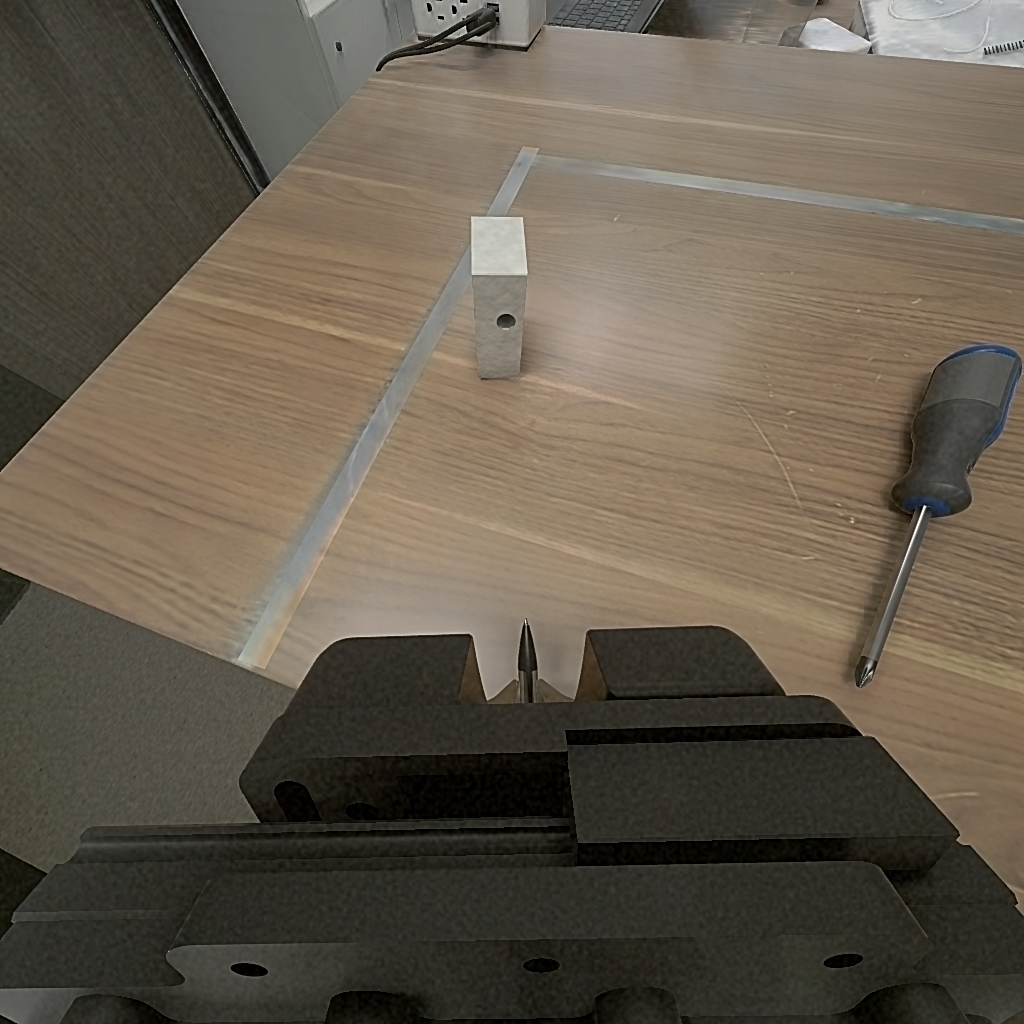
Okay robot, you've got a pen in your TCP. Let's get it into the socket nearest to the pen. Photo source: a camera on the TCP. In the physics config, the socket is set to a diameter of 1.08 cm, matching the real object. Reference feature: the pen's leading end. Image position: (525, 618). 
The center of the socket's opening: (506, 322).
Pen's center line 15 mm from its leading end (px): (527, 655)
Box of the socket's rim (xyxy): [496, 313, 515, 330]
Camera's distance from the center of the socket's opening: 23.5 cm
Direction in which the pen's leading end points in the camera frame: [-0.04, -0.99, 0.10]
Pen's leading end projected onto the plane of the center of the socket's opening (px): (509, 325)
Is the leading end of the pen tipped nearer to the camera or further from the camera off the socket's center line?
Nearer
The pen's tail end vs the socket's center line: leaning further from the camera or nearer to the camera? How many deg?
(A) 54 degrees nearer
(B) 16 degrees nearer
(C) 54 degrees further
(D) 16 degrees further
D
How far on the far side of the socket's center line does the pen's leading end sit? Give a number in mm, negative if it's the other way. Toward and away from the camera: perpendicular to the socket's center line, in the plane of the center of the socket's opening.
3
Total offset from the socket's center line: 3 mm
